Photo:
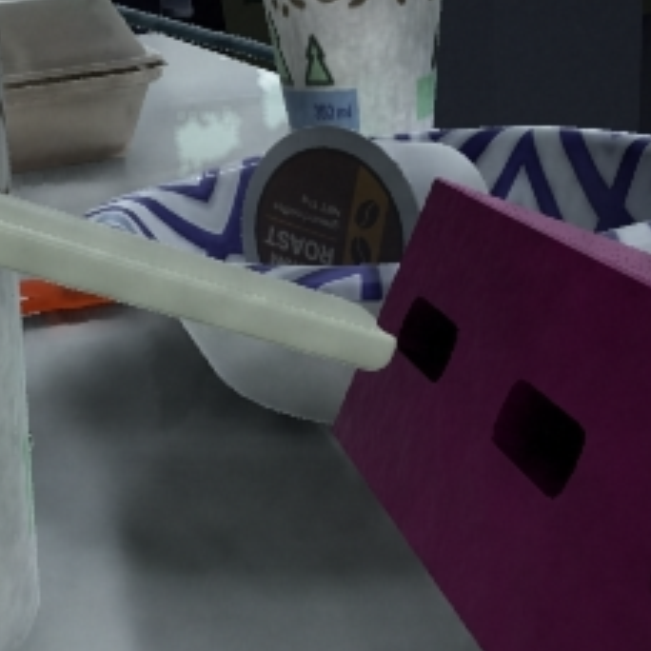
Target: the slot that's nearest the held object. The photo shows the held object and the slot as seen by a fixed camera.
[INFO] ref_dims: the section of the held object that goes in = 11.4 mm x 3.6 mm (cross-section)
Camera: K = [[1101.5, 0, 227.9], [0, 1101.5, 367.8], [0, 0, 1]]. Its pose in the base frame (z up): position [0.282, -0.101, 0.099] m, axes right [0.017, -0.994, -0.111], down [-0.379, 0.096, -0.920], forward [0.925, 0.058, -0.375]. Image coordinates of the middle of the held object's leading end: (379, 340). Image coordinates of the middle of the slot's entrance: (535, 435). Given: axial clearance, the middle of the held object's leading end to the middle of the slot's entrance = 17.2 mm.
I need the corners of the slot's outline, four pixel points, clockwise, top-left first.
(516, 373), (591, 433), (556, 506), (487, 437)

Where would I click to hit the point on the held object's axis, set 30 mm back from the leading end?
(46, 242)

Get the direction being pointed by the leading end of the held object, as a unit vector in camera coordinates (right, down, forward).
[0.93, 0.26, 0.28]

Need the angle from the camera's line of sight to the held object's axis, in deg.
67°

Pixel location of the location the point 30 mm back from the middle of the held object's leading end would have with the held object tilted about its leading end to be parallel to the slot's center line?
(48, 238)

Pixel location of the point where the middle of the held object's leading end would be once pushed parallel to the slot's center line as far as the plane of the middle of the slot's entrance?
(544, 391)

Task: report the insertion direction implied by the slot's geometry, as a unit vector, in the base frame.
[0.17, -0.87, -0.45]

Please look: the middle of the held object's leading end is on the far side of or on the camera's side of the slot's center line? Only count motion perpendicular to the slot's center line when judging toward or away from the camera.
far side

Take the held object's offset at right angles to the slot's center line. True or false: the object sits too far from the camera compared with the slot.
True

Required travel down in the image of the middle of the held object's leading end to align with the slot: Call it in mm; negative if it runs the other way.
4

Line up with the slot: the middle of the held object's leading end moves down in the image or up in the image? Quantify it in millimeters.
down, 4 mm

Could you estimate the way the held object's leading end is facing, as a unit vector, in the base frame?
[0.18, -0.88, -0.44]

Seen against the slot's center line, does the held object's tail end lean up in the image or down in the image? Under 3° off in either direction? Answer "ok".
ok
